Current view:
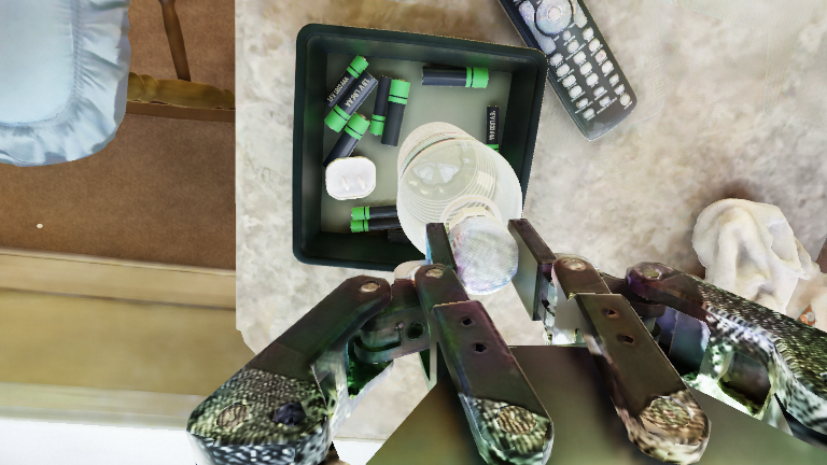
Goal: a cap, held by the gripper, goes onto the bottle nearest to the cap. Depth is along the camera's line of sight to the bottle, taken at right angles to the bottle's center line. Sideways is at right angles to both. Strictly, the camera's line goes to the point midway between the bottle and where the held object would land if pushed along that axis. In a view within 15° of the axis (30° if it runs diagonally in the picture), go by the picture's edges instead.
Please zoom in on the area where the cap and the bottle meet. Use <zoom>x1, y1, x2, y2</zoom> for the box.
<zoom>400, 190, 510, 300</zoom>
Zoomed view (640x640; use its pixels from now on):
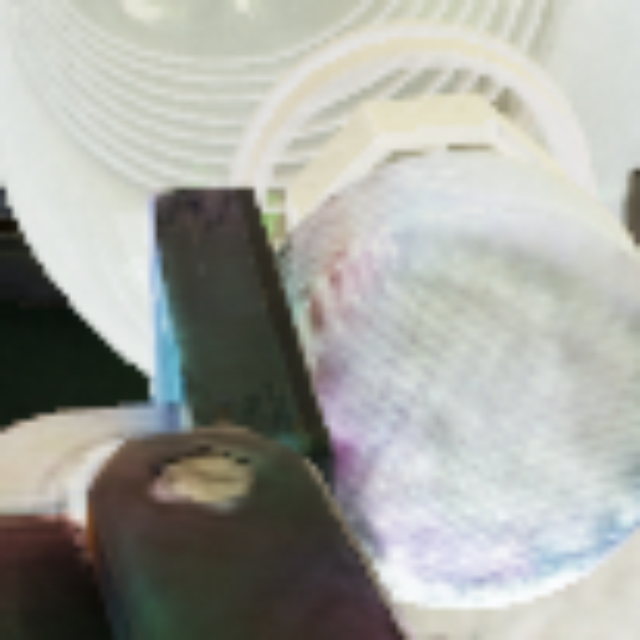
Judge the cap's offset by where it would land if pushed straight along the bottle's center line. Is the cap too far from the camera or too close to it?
Too close to the camera, by 2.2 mm.
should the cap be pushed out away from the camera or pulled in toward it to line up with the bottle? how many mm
pushed out away from the camera, 2.2 mm
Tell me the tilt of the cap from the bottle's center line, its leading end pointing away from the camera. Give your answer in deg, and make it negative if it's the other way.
-1
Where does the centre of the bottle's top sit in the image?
(442, 263)
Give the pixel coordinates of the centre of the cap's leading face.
(449, 352)
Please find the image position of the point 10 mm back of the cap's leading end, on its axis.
(481, 415)
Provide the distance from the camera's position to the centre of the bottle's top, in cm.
18.4 cm
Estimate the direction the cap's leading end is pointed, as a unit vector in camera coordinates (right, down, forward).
[-0.06, -0.33, 0.94]
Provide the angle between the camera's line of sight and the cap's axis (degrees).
25
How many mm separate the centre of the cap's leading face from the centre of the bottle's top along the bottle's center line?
20.0 mm
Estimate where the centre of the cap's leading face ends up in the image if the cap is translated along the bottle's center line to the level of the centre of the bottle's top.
(400, 251)
